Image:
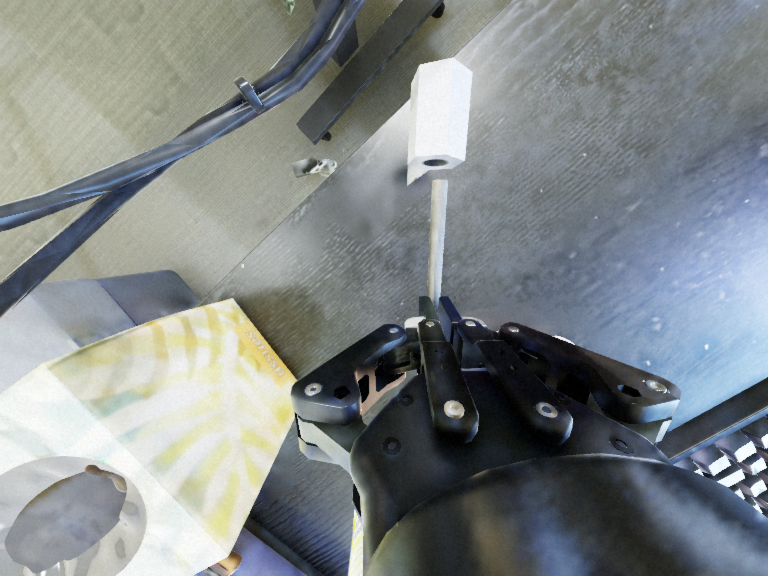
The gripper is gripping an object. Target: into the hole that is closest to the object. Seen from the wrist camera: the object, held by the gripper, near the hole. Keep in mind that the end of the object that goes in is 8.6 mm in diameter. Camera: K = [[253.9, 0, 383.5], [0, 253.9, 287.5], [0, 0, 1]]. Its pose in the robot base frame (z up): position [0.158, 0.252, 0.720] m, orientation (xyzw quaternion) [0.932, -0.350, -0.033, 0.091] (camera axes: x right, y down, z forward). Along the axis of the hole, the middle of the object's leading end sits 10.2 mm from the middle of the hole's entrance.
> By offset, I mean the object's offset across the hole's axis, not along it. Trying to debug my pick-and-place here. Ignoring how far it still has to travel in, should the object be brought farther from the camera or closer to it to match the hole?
Farther
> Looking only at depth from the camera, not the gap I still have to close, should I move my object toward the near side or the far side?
Toward the far side.
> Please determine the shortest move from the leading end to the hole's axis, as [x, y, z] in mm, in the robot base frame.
[-1.8, 1.7, -5.2]
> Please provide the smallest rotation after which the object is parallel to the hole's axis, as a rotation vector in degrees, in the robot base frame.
[-7, 6, -3]
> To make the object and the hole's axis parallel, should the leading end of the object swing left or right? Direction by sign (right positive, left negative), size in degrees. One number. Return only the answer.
+1
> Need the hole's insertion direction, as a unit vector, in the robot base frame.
[0.68, 0.73, 0.00]
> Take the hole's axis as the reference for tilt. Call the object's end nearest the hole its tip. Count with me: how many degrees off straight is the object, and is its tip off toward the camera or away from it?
9 degrees, toward the camera.
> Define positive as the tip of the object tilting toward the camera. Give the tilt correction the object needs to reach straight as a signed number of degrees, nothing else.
-9
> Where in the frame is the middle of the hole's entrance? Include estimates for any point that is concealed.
(435, 162)
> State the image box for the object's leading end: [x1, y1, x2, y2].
[432, 179, 448, 180]
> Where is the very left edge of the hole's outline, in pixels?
(423, 163)
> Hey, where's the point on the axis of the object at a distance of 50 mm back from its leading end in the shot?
(435, 266)
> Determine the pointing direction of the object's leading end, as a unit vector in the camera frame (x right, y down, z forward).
[-0.01, -0.94, -0.35]
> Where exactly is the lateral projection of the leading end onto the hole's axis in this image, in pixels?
(433, 181)
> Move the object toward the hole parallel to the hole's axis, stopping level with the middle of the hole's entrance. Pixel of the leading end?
(441, 160)
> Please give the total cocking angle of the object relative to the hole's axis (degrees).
10°
